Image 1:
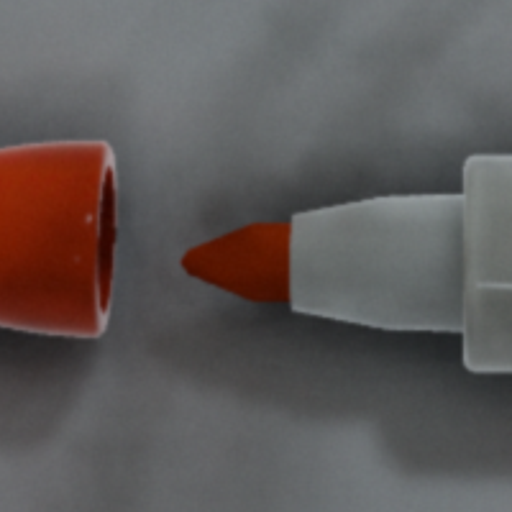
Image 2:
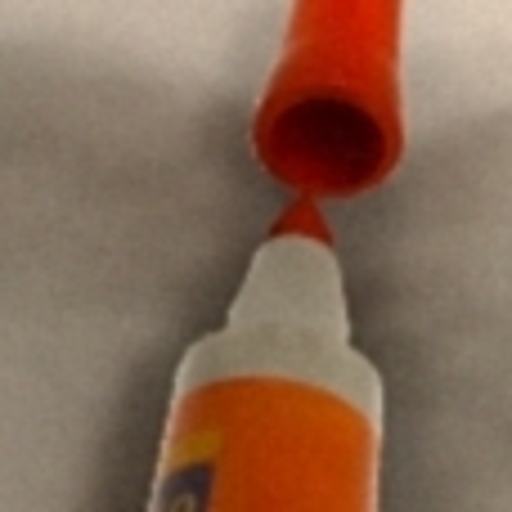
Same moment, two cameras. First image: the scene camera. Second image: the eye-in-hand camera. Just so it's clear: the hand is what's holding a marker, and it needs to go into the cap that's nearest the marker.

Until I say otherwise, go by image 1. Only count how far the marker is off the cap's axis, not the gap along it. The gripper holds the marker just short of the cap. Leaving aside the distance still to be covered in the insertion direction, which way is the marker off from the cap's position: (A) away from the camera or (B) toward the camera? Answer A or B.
A
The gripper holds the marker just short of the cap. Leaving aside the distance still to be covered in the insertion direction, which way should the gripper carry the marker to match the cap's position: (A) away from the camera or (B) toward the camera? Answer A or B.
B
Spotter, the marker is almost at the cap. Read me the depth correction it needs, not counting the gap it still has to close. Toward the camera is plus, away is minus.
+1.1 mm
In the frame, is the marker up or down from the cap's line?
It's down from the line in the frame.
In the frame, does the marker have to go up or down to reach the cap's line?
It has to go up in the frame.
